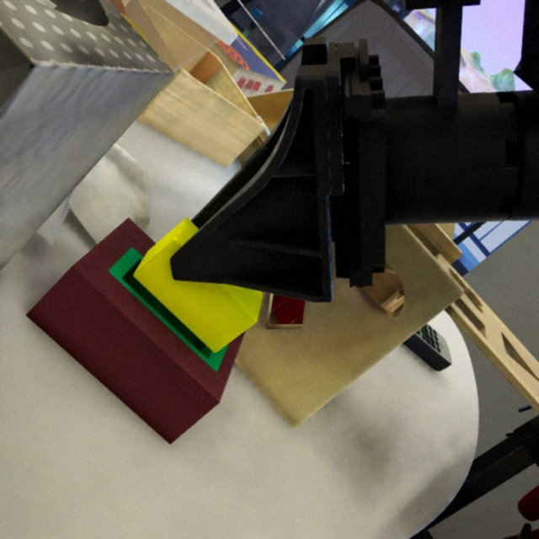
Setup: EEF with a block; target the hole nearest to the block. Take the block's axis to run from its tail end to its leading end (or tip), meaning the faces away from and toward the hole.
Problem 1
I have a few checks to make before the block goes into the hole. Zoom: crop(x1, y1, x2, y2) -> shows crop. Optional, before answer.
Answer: crop(60, 200, 270, 410)
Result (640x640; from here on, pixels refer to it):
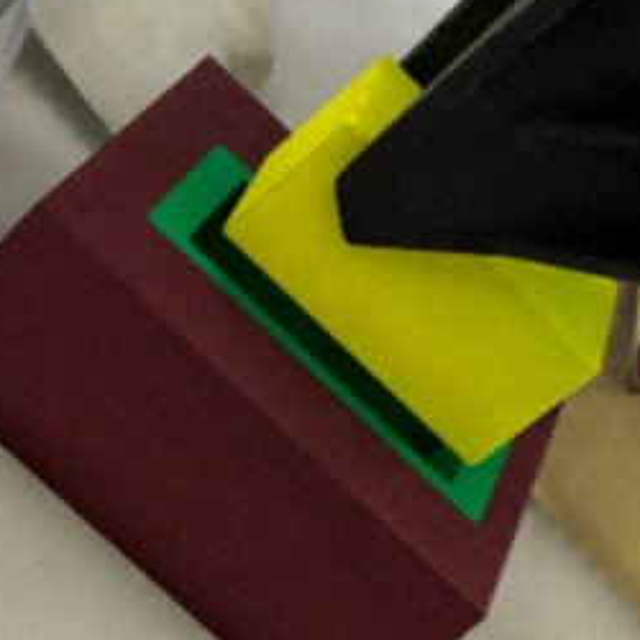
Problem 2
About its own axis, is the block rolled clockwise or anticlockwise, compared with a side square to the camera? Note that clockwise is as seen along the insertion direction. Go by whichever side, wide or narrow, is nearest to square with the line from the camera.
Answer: Anticlockwise
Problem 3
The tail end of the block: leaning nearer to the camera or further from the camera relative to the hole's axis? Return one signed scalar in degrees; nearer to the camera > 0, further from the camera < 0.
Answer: 2.7
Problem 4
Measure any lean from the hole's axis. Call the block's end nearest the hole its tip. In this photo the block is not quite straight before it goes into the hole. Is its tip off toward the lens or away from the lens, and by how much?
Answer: Away from the lens, 2.7°
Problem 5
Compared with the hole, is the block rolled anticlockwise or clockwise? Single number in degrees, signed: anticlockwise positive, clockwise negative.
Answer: 5.4
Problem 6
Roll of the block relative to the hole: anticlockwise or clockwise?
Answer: Anticlockwise
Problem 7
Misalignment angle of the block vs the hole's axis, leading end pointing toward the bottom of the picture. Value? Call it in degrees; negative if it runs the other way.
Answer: -3.7
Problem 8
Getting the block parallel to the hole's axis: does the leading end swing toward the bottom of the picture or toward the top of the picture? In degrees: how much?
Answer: 3.7 degrees down
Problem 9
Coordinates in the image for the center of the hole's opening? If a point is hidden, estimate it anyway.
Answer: (344, 328)
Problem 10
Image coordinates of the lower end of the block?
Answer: (366, 311)
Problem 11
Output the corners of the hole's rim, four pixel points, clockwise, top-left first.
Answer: (243, 178), (485, 407), (450, 486), (187, 239)
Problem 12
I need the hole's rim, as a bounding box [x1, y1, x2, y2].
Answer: [187, 178, 485, 486]
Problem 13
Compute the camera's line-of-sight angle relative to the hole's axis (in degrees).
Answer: 63.0
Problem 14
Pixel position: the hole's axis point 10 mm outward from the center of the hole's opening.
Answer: (382, 292)
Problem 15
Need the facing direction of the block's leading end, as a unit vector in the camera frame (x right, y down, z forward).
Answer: [-0.73, 0.57, 0.36]
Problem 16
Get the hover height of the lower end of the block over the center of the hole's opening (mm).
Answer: 5.3
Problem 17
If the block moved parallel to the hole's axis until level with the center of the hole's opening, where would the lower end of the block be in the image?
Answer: (346, 330)
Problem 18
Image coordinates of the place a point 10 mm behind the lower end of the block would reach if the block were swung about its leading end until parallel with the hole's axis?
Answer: (404, 275)
